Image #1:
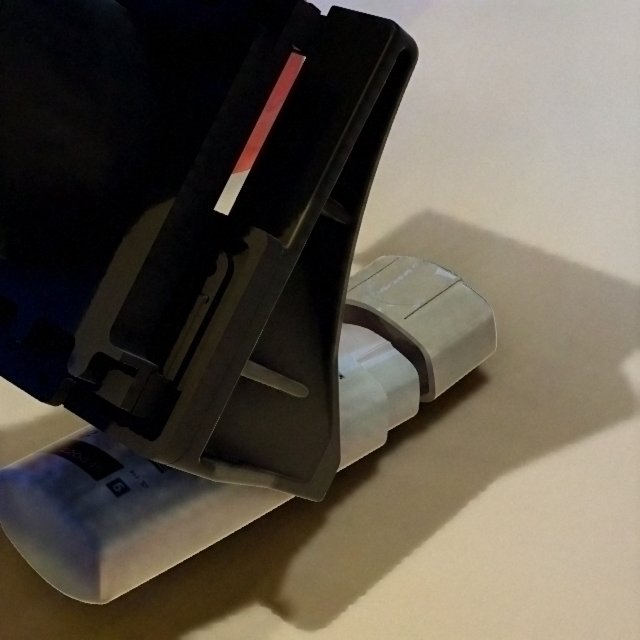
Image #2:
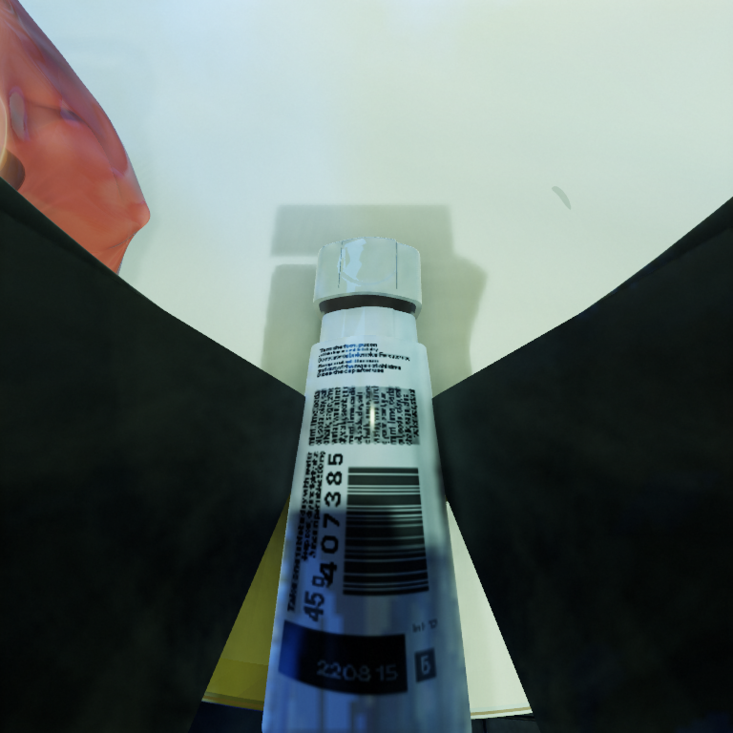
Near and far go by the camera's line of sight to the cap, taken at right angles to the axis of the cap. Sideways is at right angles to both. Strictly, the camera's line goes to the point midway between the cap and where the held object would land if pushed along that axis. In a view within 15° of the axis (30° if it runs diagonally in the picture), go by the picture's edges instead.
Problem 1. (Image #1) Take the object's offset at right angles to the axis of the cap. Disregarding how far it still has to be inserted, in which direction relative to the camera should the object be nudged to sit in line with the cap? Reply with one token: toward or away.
toward
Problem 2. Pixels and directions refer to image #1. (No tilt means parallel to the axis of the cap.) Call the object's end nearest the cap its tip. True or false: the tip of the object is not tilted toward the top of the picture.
True
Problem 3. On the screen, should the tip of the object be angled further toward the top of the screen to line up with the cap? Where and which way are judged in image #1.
Yes
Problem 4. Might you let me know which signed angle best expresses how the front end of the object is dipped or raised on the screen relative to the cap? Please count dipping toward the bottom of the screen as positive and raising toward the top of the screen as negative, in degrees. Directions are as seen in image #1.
+7°
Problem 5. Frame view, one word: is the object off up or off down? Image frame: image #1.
down
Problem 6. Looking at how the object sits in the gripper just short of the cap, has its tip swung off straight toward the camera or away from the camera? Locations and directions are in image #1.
Its tip has swung 8° away from the camera.
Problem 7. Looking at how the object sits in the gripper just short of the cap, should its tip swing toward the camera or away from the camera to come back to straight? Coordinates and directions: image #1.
Its tip should swing 8° toward the camera.
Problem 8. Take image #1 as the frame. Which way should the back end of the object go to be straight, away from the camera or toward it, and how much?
Away from the camera, 8 degrees.
